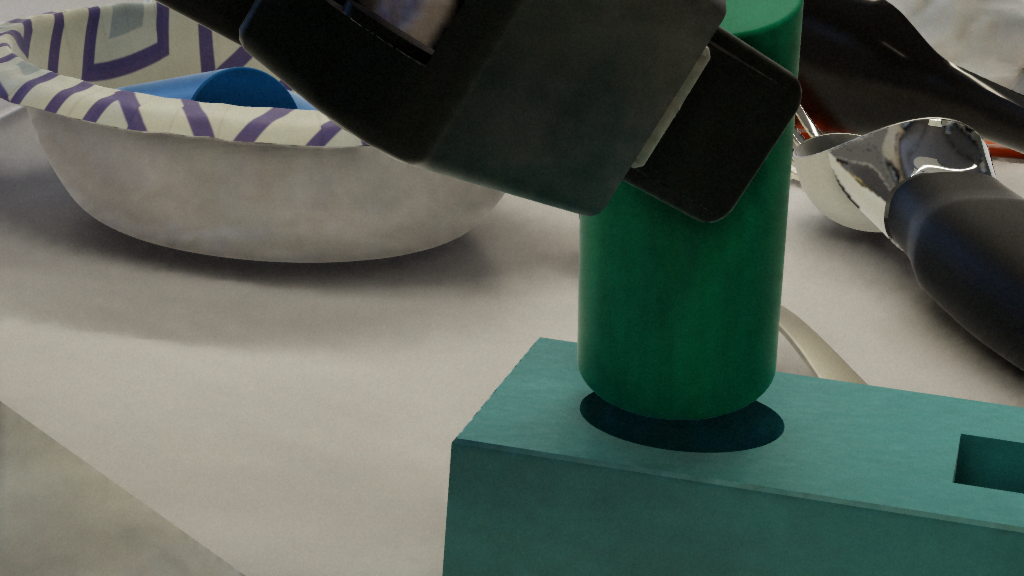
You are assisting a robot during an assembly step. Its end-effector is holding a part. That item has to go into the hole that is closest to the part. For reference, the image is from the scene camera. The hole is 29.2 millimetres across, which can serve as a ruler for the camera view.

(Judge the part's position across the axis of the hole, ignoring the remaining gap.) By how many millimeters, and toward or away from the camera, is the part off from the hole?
2.5 mm away from the camera.

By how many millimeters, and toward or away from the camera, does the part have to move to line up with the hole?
2.5 mm toward the camera.

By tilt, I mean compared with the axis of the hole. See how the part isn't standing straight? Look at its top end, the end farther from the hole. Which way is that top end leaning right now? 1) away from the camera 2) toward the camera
2

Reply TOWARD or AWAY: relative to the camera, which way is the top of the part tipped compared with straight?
TOWARD

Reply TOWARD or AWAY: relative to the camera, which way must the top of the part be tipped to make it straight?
AWAY

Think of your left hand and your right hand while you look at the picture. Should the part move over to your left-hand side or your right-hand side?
It should move over to the right-hand side.

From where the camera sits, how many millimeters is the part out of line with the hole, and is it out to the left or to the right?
1.5 mm, to the left

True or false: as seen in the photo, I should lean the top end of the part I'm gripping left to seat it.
False

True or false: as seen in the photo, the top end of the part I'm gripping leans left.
True
